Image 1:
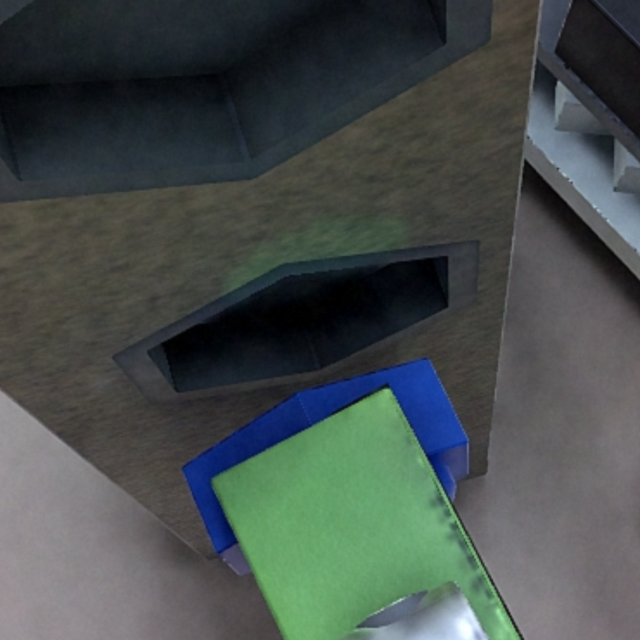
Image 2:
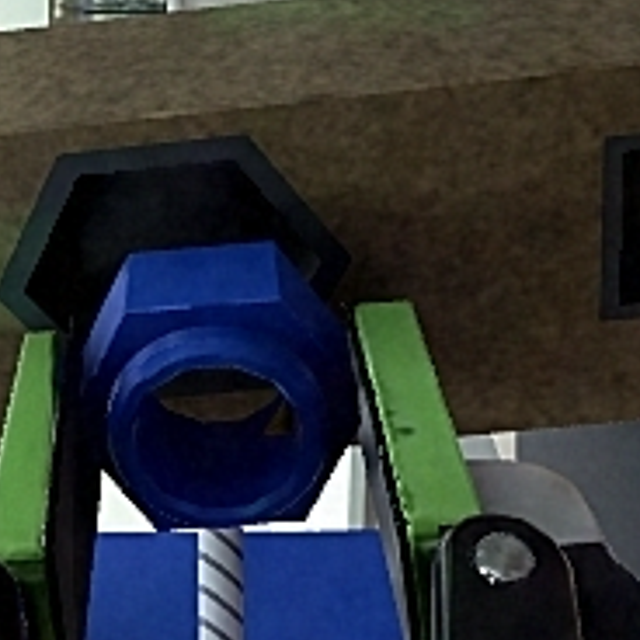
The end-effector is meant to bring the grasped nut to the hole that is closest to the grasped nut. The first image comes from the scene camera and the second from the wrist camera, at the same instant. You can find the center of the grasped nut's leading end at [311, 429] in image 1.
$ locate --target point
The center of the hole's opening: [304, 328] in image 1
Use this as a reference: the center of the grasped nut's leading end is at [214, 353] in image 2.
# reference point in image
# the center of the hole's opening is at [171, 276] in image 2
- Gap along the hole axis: 12.0 mm

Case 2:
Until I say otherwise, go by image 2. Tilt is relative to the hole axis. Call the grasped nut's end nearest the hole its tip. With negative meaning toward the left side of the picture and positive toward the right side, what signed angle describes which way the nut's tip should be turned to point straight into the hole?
-2°

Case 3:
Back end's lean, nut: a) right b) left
b
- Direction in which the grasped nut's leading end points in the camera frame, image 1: [-0.39, -0.87, 0.31]
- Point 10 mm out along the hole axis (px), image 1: [327, 399]
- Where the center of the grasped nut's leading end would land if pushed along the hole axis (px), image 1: [286, 346]
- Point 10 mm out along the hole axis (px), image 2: [173, 328]

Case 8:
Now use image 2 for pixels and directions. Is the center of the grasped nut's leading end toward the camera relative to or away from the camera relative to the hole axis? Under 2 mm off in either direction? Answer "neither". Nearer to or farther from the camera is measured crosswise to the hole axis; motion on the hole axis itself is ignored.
Away

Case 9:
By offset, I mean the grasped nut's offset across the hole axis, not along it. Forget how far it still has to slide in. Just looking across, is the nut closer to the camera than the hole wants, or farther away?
farther away
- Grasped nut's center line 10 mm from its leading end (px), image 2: [216, 407]
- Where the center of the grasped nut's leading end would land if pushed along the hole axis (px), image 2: [209, 289]

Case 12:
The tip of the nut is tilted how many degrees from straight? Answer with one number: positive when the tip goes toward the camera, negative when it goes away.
-7°
